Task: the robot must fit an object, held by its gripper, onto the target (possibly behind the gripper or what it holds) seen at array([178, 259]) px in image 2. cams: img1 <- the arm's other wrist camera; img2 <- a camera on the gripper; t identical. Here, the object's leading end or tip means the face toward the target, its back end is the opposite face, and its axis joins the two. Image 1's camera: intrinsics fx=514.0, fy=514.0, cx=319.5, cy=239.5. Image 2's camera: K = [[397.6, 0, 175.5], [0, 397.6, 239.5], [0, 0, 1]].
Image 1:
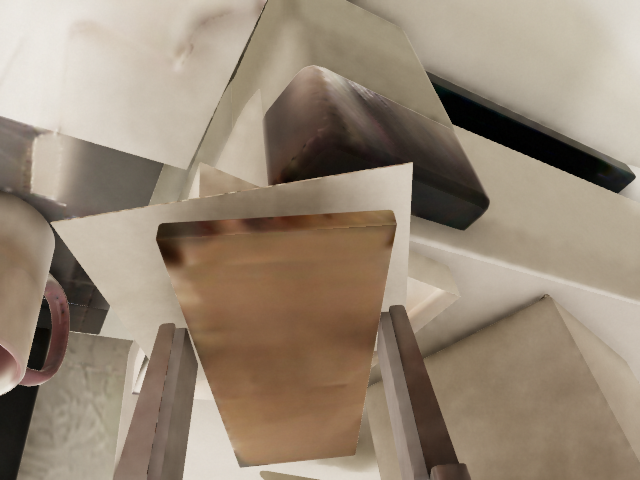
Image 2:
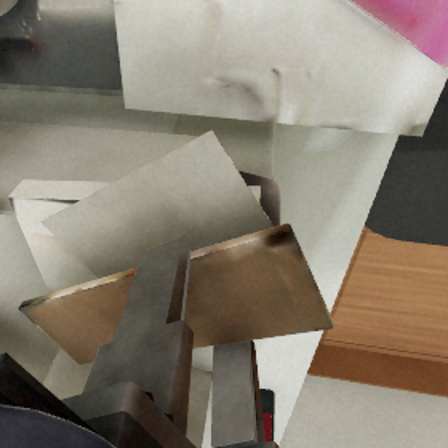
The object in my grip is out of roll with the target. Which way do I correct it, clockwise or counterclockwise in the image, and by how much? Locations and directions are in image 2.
Counterclockwise, by 5.3°.

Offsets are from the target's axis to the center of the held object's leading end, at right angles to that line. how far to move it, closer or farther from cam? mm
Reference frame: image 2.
closer, 9.9 mm

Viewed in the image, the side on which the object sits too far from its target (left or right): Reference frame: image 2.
Left

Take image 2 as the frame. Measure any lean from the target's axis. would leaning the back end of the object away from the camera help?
yes
